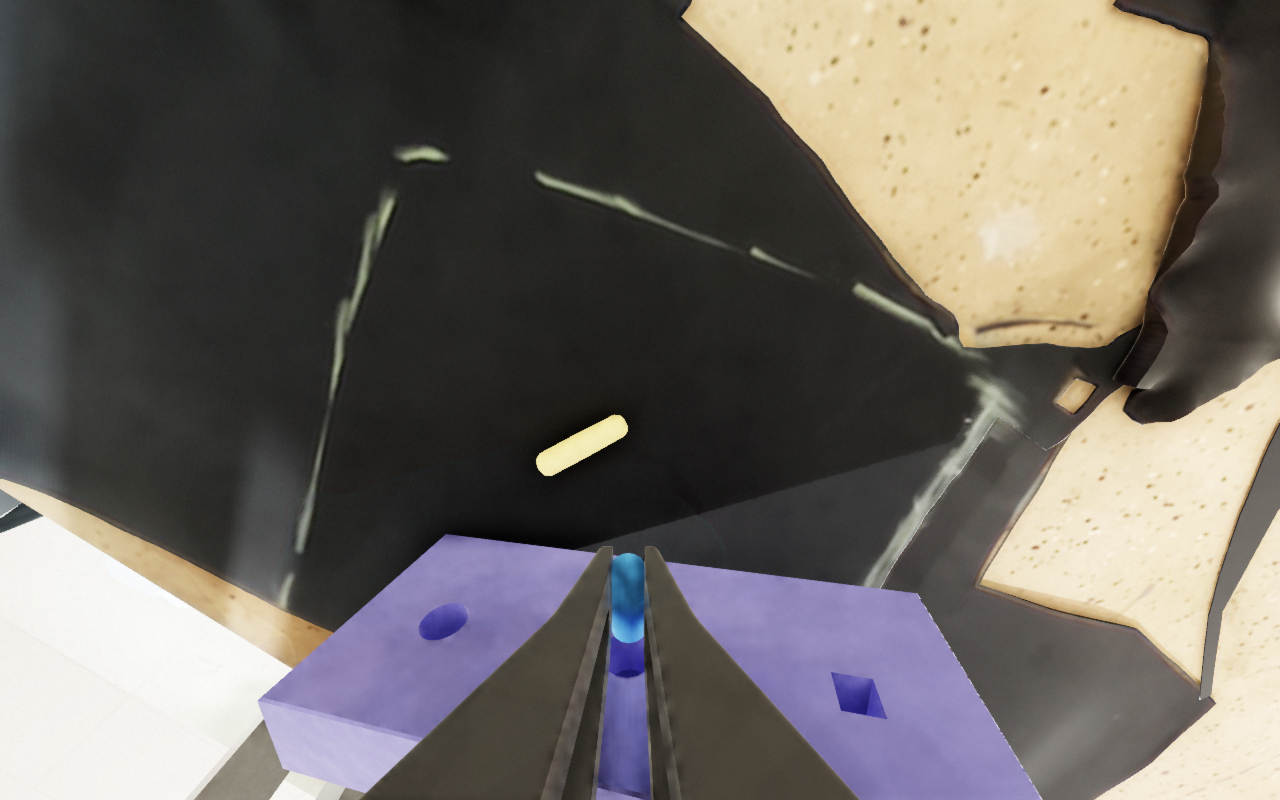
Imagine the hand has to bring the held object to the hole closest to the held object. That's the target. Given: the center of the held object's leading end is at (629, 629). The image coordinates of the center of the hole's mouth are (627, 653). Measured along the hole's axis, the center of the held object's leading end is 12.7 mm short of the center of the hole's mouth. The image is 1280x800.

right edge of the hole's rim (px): (653, 651)
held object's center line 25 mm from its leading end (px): (627, 563)
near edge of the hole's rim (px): (628, 678)
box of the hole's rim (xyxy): [602, 631, 653, 678]
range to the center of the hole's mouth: 13.9 cm
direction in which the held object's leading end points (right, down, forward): [0.01, 0.91, 0.42]
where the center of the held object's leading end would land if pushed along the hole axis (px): (630, 665)
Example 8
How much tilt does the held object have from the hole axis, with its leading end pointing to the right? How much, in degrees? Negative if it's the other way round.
0
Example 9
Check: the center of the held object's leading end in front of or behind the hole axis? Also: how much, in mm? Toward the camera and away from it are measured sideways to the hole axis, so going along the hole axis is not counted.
in front, 4 mm
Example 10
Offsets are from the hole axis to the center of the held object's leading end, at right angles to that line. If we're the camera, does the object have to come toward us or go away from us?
away from us
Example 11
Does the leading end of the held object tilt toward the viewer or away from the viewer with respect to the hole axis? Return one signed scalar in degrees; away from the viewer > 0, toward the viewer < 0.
9
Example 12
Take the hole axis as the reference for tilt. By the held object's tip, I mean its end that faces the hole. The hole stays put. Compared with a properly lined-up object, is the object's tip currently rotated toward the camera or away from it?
The tip is rotated 9° away from the camera.
